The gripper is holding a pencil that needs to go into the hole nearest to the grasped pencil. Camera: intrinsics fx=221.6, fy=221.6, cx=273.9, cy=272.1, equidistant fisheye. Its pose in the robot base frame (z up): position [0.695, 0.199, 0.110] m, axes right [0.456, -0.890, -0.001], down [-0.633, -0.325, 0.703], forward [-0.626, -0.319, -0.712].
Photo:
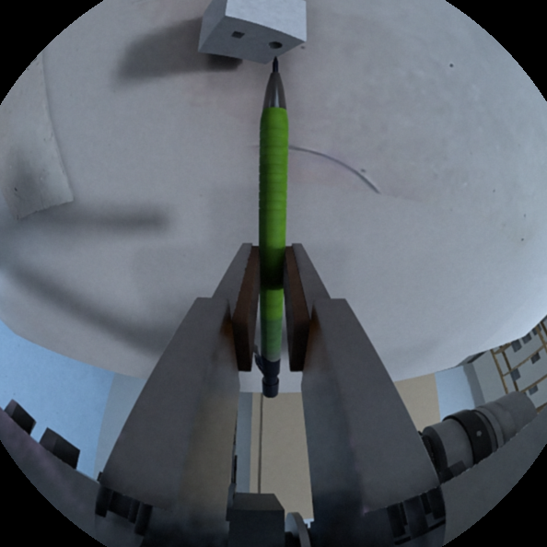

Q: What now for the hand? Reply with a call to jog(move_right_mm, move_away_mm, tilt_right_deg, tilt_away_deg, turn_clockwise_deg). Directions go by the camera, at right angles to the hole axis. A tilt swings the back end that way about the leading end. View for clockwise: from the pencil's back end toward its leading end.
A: jog(-0.4, -4.0, 0, 1, 0)
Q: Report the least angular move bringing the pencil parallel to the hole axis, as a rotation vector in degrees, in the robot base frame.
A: [0, -1, 0]
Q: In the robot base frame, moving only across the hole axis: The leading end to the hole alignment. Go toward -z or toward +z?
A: +z
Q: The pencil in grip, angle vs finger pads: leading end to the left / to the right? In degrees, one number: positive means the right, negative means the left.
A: 0
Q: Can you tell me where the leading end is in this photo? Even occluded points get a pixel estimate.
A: [275, 56]
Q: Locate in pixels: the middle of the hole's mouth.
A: [274, 45]
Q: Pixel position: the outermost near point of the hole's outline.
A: [275, 41]
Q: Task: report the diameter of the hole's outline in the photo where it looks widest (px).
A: 15
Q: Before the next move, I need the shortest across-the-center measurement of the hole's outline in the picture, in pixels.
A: 7
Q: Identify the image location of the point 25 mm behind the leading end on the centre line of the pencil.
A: [274, 115]
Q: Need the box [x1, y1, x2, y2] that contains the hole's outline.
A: [267, 41, 282, 48]
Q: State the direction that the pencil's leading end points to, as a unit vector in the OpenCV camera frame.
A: [0.02, -0.91, -0.41]
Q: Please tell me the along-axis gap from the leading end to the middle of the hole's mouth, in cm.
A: 0.28
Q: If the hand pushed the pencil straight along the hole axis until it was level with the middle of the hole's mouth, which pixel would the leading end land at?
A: [275, 50]
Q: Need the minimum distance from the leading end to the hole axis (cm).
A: 0.40
